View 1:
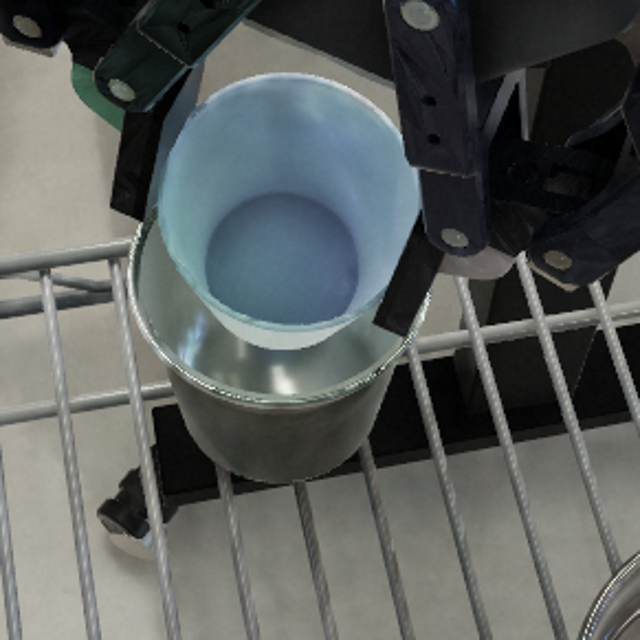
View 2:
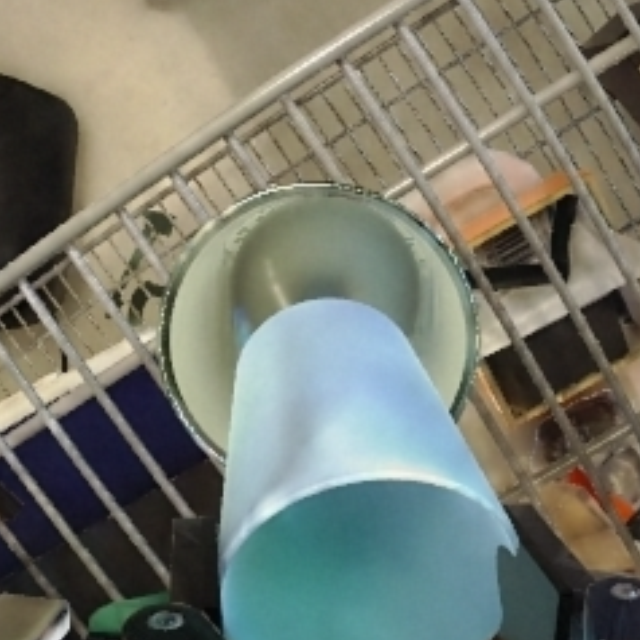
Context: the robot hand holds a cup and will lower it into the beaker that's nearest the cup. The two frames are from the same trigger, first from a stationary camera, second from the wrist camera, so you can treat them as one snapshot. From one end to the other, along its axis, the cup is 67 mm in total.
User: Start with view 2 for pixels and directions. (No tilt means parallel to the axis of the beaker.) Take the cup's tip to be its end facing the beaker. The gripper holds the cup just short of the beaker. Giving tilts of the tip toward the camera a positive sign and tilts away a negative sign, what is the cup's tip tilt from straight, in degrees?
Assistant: +15.1°

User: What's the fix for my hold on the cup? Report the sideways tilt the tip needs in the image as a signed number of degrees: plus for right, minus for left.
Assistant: 10.0°

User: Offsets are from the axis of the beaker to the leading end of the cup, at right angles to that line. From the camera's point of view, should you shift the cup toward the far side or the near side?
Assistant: The near side

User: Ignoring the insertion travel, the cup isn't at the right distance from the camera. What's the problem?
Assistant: It's too far from the camera.

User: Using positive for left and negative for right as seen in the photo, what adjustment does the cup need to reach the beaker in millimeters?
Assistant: +2.5 mm

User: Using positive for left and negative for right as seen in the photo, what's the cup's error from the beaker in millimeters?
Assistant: -2.5 mm

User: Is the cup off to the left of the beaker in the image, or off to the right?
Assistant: It's off to the right.
